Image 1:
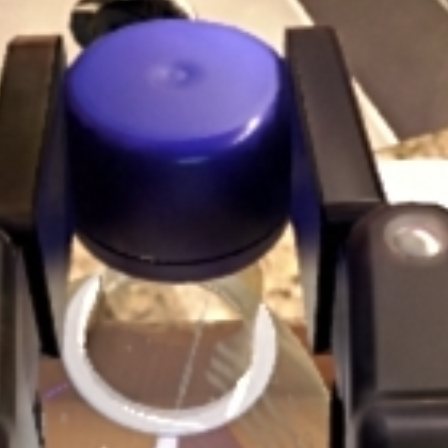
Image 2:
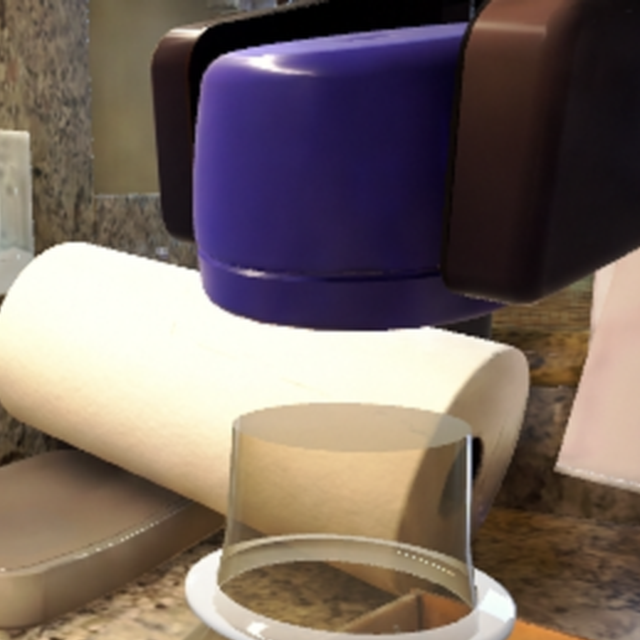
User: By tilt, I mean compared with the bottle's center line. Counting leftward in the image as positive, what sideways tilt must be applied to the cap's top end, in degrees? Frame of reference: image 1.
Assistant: -8°
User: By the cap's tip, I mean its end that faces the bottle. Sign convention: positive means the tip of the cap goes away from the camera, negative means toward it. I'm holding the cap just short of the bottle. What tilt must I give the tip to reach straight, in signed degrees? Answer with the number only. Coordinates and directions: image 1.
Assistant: 8
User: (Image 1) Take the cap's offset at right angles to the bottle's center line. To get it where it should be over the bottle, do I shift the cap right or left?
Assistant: right
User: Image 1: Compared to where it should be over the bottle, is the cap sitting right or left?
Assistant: left
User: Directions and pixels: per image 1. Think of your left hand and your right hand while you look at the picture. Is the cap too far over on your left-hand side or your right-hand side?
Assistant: It's too far over on the left-hand side.
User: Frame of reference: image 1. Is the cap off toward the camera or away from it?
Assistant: away
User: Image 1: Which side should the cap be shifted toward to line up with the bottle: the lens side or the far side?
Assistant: the lens side
